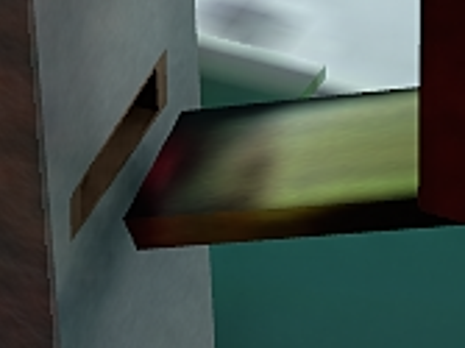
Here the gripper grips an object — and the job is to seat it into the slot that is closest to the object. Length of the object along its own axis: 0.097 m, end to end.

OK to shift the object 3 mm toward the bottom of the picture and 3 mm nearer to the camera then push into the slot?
No. That move goes the wrong way. Swing the object's rear end 15.8° toward the bottom of the picture and 14.1° further from the camera, pivoting on its leading end. Move the object 3 mm toward the top of the picture and 3 mm nearer to the camera. Then slide it straight in.
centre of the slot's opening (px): [119, 143]
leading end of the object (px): [154, 180]
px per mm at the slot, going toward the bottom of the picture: 9.9
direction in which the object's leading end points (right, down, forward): [-0.82, 0.09, 0.57]
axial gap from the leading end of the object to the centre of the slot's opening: 4 mm
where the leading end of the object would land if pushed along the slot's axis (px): [121, 172]
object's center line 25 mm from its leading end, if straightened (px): [384, 234]
